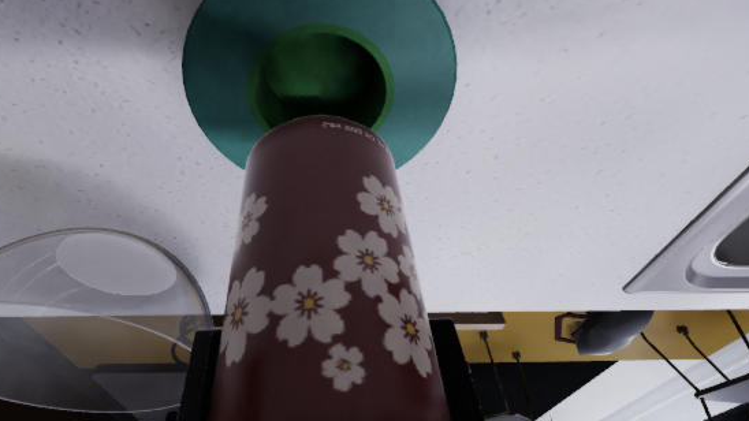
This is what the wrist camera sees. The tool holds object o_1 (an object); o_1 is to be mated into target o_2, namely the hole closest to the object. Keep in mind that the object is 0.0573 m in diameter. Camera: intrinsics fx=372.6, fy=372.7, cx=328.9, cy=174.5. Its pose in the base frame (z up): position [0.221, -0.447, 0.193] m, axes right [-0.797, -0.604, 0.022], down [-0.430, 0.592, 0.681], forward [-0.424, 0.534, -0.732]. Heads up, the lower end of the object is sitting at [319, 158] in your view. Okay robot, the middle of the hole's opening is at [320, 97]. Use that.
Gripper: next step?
Tilt the object's tail end 5.4 deg toward the camera, pivoting on its leading end. Shift the object 0.6 mm right and 10.5 mm toward the camera. Then push it straight in.

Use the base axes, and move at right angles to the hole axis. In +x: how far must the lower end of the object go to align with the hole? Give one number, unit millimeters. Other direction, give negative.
5.8

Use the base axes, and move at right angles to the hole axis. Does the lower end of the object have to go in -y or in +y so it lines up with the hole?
-y

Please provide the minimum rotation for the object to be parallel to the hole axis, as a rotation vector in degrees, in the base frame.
[4, 4, 0]

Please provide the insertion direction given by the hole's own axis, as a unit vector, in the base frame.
[0.00, 0.00, -1.00]

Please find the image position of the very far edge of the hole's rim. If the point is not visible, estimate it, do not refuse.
[321, 148]

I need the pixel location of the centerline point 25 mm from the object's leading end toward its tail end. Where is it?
[321, 208]

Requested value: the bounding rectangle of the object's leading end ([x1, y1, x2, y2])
[260, 112, 377, 194]

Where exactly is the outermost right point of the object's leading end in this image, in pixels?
[377, 157]

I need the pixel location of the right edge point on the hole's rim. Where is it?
[385, 97]

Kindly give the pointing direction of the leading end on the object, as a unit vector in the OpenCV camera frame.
[-0.04, -0.75, 0.66]

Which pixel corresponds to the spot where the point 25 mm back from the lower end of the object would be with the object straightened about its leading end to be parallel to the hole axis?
[320, 203]

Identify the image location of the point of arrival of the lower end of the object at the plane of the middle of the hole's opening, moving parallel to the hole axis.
[319, 117]
